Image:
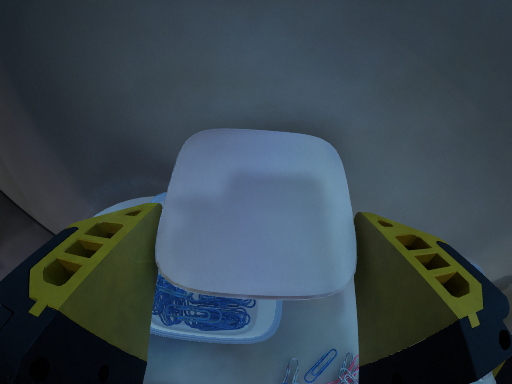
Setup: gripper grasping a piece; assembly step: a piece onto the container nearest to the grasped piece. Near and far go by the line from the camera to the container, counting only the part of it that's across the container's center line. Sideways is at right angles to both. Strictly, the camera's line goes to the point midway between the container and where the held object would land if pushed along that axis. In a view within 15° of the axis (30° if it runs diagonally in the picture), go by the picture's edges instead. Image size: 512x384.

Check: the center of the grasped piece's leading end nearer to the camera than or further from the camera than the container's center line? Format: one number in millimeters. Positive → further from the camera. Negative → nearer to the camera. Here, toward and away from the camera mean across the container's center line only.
24.2
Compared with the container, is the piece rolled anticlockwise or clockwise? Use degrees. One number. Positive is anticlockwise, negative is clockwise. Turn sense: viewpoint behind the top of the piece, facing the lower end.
-1
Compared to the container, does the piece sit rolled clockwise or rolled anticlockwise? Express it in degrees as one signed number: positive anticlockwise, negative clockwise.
-1
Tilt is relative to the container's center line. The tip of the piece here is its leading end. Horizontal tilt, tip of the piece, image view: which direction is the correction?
Left
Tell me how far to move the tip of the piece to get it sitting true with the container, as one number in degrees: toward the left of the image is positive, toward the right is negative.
11°
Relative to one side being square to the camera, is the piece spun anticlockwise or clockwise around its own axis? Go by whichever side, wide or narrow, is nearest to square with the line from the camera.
anticlockwise
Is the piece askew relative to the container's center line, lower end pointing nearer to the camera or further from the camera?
further
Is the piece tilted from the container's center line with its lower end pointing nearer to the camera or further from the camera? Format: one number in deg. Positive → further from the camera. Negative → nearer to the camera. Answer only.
8
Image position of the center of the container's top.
(209, 262)
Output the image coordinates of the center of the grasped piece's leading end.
(259, 204)
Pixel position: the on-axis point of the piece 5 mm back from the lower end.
(259, 198)
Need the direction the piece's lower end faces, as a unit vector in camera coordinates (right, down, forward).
[-0.05, 0.52, 0.85]
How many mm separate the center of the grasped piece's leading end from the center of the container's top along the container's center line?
26.8 mm
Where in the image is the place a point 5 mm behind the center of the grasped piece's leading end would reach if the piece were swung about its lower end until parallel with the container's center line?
(262, 197)
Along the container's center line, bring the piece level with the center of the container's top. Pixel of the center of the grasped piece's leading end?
(244, 230)
